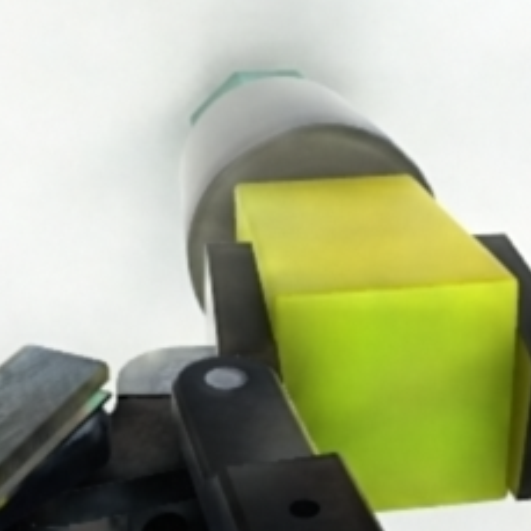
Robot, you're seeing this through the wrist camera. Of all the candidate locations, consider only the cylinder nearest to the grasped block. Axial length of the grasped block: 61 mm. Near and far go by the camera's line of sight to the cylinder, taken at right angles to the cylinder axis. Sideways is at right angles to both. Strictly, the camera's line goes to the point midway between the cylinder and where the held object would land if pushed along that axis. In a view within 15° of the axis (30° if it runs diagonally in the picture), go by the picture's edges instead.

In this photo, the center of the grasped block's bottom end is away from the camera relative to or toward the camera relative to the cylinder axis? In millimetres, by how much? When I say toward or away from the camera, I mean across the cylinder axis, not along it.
away, 2.0 mm
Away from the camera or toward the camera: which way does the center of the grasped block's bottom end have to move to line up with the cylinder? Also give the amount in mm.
toward, 2.0 mm
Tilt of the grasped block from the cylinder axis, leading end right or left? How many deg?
0°
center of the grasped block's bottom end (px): (325, 265)
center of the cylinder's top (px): (319, 255)
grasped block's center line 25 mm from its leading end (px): (350, 312)
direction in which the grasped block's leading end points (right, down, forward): [-0.02, -0.14, 0.99]
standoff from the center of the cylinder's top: 0.3 mm
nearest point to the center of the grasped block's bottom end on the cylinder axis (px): (320, 255)
